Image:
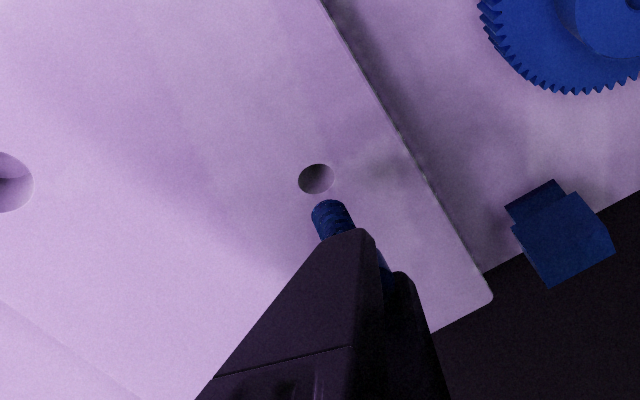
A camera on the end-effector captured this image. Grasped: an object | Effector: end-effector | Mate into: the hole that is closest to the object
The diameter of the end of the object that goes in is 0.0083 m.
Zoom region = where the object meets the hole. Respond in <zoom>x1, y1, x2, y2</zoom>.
<zoom>280, 130, 390, 240</zoom>
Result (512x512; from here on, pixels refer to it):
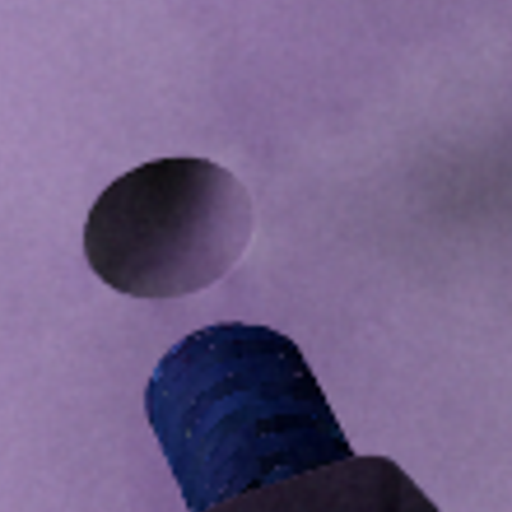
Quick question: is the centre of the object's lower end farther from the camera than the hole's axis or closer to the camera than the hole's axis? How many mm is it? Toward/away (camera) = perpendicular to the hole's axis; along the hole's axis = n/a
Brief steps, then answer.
Leading end at (224, 386), hole at (170, 230)
Gap along the axis ≈ 13.3 mm
Pushed straight in, it lands at (171, 231)
Its miss has a component of 1.2 px farther from the camera
Scale that way ≈ 15.06 px/mm
Offset = 1.2 / 15.06 = 0.1 mm
Answer: farther, 0.1 mm
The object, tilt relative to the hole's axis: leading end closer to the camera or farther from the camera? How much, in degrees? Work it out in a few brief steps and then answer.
If it were straight, the object would be seen about 40° from end-on
It's seen about 37° from end-on
Its tail end leans 40 - 37 = 3° closer to the camera, so its leading end points farther from the camera
Answer: farther, 3°
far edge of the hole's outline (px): (192, 294)
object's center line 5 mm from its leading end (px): (251, 442)
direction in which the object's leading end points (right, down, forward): [-0.25, -0.52, 0.82]
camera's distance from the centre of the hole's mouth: 16.5 cm
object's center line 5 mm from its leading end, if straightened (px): (246, 450)
